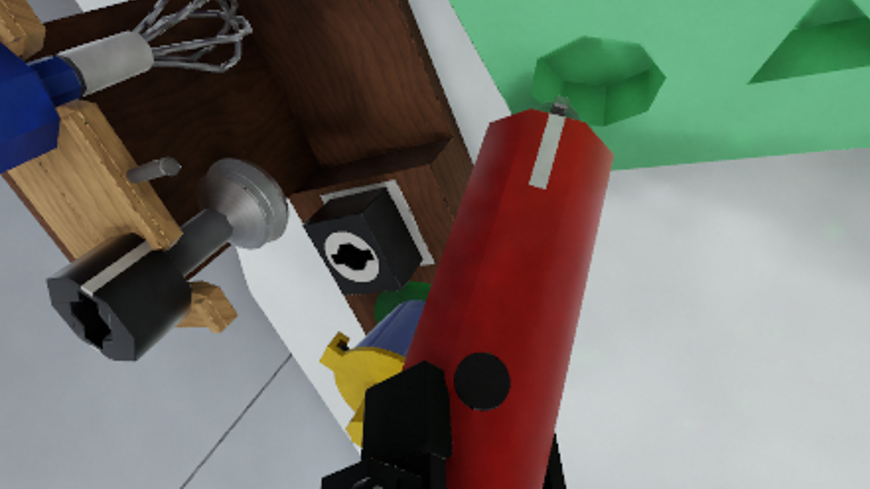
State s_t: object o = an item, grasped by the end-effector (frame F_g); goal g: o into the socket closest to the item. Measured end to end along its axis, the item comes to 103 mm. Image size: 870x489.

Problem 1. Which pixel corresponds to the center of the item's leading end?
(557, 110)

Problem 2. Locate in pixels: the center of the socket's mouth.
(594, 85)

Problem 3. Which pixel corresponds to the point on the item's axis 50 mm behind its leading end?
(514, 263)

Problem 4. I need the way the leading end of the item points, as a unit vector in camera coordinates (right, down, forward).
[0.32, -0.84, 0.43]

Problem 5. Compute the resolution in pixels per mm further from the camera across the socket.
2.4

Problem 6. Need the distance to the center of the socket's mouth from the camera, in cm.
16.7 cm

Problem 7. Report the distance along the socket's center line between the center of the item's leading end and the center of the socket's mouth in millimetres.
10 mm

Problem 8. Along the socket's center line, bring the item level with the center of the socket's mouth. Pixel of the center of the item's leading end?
(561, 85)

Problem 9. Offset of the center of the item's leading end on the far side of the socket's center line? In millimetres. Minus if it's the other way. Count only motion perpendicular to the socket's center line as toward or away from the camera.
+1

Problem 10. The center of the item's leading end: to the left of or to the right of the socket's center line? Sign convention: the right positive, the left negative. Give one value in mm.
-10

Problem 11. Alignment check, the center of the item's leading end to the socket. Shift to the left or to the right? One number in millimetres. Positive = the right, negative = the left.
+10

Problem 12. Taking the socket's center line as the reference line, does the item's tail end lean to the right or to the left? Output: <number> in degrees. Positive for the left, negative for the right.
+7
